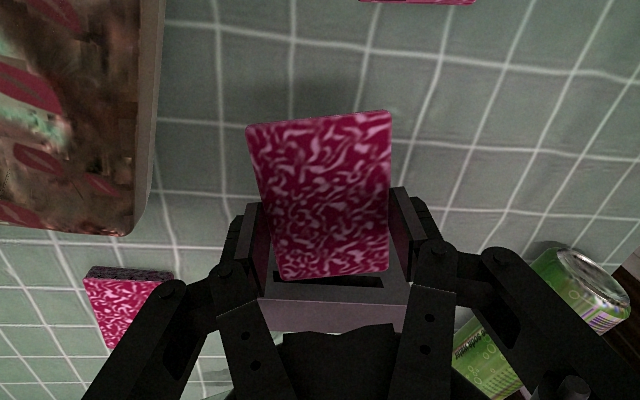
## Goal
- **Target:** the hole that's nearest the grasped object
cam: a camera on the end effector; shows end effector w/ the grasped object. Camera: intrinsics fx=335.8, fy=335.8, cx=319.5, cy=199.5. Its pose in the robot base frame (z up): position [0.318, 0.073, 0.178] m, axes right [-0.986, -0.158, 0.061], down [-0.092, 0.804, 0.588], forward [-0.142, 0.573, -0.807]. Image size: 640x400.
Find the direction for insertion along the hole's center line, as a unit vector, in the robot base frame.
[0.00, 1.00, 0.00]
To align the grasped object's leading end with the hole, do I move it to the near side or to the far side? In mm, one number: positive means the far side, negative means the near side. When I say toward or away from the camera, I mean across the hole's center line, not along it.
6.1
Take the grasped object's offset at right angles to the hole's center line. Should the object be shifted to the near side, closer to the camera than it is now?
No
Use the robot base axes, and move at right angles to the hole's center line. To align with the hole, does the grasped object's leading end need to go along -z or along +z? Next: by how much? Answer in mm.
6.4 mm -z
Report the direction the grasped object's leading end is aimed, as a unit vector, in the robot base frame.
[-0.26, 0.97, 0.02]
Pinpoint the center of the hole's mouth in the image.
(328, 279)
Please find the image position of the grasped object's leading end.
(333, 275)
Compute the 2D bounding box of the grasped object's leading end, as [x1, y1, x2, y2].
[282, 269, 386, 282]
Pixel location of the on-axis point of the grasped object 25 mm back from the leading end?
(329, 241)
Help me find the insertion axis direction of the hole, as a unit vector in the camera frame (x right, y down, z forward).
[-0.16, 0.80, 0.57]
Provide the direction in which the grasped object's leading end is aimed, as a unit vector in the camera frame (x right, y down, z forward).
[0.10, 0.81, 0.57]
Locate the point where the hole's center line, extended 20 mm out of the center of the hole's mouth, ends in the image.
(335, 254)
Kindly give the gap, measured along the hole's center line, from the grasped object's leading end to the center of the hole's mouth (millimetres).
10.3
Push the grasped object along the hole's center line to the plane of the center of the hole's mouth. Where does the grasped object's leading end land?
(330, 288)
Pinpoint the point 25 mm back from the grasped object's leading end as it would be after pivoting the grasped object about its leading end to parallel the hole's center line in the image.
(343, 241)
